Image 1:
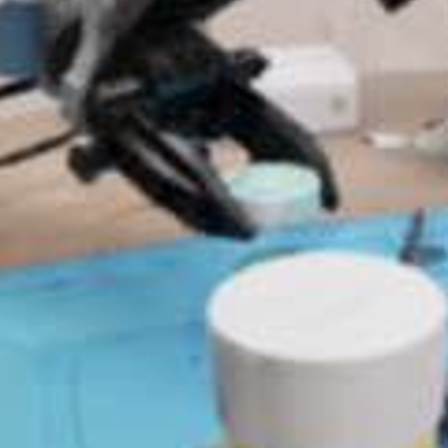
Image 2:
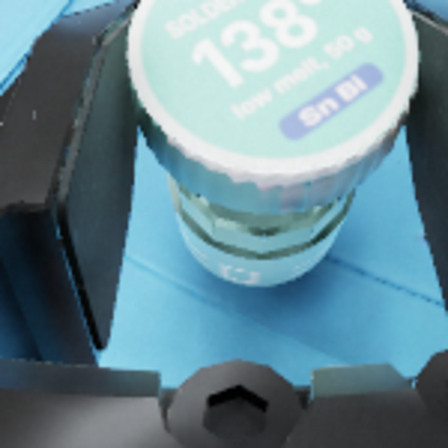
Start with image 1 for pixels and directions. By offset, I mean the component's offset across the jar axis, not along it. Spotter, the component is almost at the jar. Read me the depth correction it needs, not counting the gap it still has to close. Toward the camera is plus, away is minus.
+2.0 mm
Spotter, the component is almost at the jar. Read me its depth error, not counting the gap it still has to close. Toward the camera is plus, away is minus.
-2.0 mm
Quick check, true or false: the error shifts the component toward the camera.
False
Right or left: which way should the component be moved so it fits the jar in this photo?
right
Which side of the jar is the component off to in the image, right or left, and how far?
Left, 1.5 mm
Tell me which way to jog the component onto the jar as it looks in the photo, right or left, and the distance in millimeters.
Right, 1.5 millimeters
